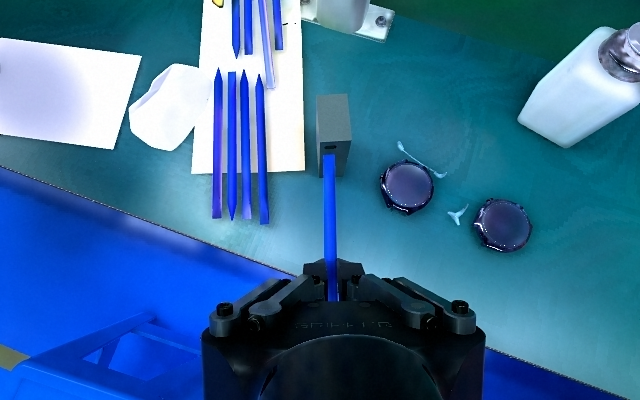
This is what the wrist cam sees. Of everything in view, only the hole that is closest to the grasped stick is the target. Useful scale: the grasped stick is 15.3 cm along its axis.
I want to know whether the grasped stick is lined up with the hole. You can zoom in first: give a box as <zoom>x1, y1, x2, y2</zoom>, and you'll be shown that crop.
<zoom>260, 130, 360, 230</zoom>
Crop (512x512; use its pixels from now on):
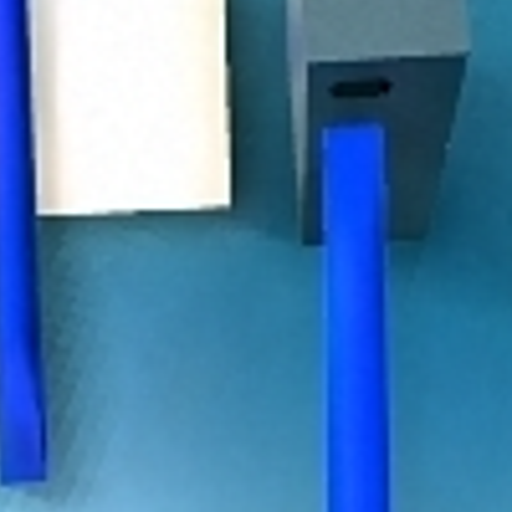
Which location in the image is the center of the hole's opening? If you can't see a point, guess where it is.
[360, 89]
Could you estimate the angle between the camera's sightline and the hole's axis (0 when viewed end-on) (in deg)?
67
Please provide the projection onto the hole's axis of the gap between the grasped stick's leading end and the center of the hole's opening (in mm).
8.4
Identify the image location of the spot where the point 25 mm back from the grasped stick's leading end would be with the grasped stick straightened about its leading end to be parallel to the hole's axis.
[367, 297]
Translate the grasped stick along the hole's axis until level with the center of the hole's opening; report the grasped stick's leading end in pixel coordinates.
[349, 72]
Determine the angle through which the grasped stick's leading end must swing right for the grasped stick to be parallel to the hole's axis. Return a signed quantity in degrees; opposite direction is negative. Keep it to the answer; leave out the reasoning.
-3
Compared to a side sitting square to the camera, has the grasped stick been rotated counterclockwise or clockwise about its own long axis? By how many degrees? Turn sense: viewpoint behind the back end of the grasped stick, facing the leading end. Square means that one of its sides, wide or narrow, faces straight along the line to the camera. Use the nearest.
Hard to tell from this view: somewhere between 18° clockwise and 22° counterclockwise. I'd look again from closer, or from another side.
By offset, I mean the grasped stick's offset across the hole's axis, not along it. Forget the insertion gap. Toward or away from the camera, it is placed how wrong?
Too much toward the camera
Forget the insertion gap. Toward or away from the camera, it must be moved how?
Away from the camera
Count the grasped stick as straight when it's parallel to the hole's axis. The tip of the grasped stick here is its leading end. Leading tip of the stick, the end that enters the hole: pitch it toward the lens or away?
Toward the lens
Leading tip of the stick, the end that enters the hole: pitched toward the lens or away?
Away
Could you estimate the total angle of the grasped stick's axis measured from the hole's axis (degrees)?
6
